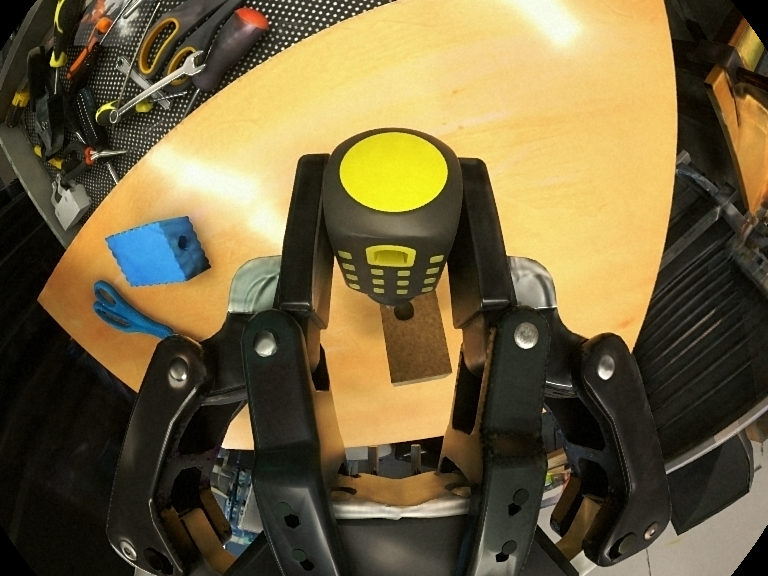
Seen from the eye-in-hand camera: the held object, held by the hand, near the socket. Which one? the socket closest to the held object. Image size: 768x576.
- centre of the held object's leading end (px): (391, 306)
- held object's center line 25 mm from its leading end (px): (391, 288)
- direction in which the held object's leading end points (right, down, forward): [0.01, 0.33, 0.94]
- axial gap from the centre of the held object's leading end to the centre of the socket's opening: 26.7 mm
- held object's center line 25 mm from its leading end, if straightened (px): (388, 287)
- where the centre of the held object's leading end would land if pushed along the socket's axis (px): (393, 320)
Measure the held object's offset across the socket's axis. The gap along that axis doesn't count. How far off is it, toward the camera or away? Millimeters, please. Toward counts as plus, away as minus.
+5.2 mm
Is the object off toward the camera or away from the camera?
toward the camera
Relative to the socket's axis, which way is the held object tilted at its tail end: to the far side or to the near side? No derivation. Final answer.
near side
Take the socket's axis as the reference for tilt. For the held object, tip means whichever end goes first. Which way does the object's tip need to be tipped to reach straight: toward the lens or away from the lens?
Toward the lens, by 2°.
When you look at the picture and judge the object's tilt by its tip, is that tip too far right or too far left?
The tip is too far left.
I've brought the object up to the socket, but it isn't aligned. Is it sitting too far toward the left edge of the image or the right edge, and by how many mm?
The left edge, 6.5 mm
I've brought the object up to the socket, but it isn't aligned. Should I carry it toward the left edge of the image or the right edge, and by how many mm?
The right edge, 6.5 mm
